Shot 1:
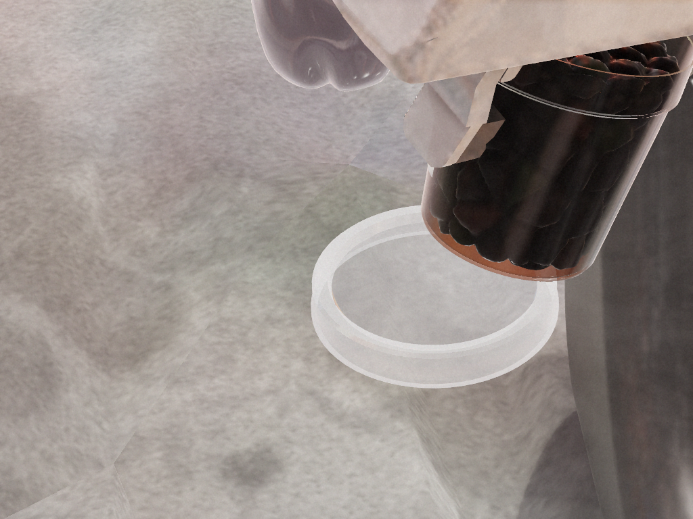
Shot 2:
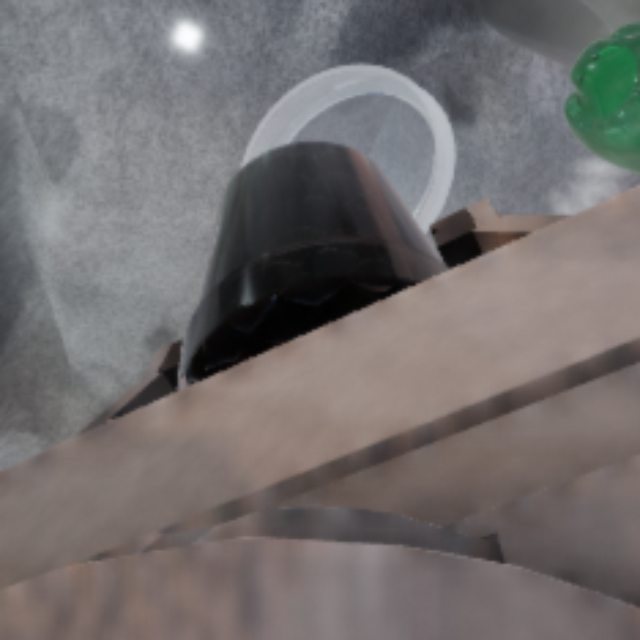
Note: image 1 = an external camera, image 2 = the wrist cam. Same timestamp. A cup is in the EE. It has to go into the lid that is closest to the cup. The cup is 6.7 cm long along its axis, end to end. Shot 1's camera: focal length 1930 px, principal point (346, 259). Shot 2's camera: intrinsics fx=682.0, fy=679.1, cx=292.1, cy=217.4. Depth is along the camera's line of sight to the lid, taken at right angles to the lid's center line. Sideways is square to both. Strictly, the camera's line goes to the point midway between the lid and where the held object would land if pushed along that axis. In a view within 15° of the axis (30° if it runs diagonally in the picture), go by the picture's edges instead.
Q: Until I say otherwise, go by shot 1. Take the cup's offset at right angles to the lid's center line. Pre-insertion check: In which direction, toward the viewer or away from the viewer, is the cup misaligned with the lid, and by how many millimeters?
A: Away from the viewer, 7.2 mm
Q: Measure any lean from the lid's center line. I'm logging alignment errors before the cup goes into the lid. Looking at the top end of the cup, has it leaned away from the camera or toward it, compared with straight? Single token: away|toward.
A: away
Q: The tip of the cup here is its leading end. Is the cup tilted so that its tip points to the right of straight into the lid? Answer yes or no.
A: no
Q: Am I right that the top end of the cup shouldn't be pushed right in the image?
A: Yes
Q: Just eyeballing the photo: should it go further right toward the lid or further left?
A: It should go further left.
